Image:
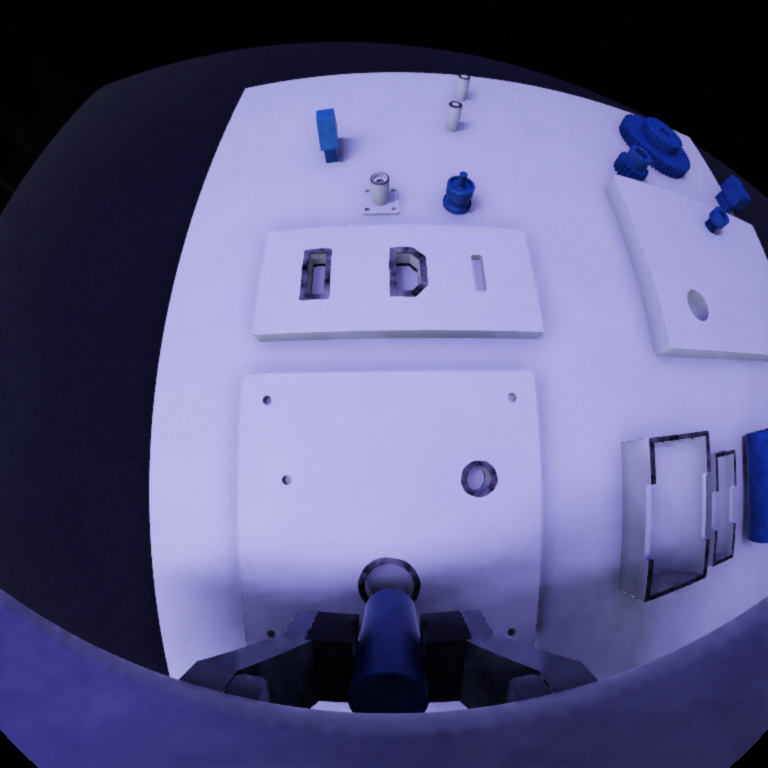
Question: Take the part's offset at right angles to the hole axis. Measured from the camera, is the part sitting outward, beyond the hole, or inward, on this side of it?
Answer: Outward
